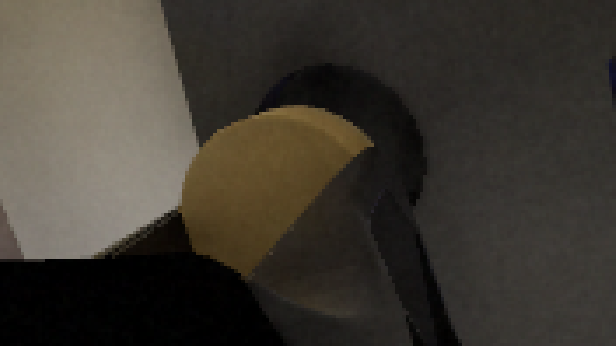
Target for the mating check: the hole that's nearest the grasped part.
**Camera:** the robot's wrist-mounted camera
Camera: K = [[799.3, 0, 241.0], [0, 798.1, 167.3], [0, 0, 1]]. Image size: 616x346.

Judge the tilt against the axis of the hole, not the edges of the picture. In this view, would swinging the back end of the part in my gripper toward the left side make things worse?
No

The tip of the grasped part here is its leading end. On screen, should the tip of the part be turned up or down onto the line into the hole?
up

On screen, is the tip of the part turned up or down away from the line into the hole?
down

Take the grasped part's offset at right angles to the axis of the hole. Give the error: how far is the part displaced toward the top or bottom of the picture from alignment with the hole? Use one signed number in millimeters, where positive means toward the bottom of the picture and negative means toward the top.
+4 mm

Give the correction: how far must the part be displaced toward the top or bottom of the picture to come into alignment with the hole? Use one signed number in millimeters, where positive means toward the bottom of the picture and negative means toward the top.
-4 mm

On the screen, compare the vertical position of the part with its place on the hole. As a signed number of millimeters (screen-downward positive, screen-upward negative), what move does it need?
-4 mm
